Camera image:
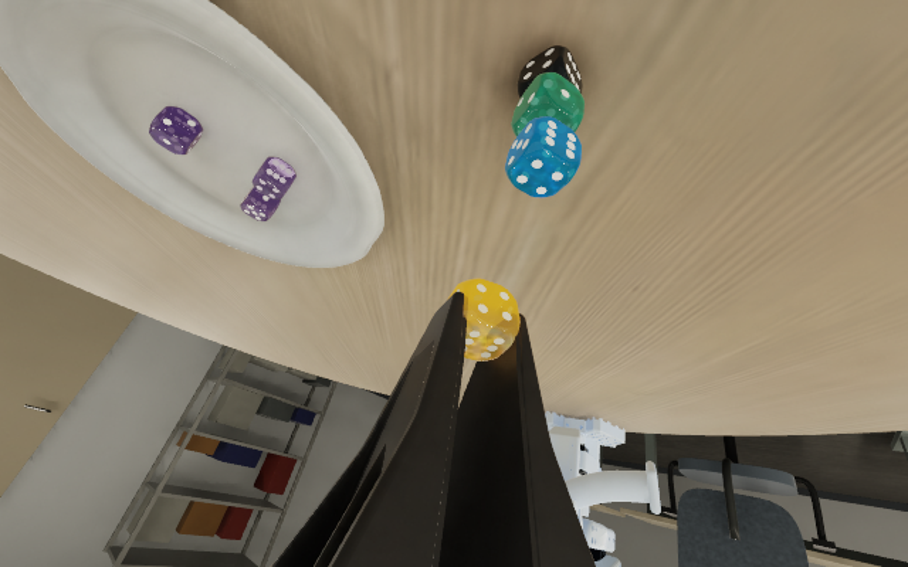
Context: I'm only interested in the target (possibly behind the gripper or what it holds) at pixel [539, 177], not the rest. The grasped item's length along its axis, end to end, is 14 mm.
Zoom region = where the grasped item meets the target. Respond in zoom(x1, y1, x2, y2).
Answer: zoom(340, 50, 680, 390)
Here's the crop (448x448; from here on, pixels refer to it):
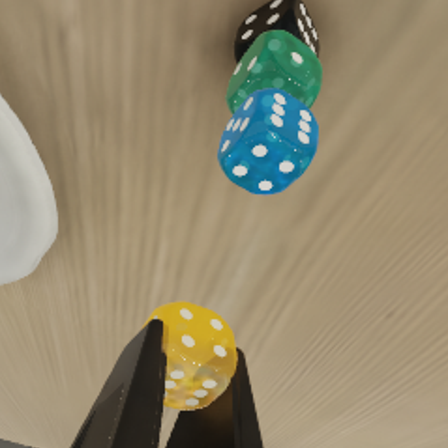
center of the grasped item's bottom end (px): (181, 326)
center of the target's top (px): (262, 168)
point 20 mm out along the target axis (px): (248, 254)
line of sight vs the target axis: 42.5°
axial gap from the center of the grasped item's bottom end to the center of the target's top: 27.5 mm
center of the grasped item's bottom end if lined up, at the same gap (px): (242, 292)
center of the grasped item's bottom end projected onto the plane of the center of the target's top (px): (206, 216)
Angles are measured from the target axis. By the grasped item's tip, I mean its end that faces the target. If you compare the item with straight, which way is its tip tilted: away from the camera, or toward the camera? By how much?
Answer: Away from the camera, 14.7 degrees
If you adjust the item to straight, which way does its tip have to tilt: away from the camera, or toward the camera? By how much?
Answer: Toward the camera, 14.7 degrees
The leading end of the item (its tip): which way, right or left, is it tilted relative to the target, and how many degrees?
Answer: Left, 12.6°
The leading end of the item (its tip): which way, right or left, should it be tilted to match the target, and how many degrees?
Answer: Right, 12.6°
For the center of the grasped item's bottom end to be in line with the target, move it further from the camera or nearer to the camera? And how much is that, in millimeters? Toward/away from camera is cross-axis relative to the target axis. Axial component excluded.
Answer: nearer, 15.3 mm
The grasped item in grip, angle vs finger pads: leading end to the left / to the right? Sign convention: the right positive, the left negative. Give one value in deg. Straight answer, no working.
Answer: 0.0
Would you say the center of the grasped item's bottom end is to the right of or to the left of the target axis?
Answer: left
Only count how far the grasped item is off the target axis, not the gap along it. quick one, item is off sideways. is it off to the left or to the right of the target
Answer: to the left
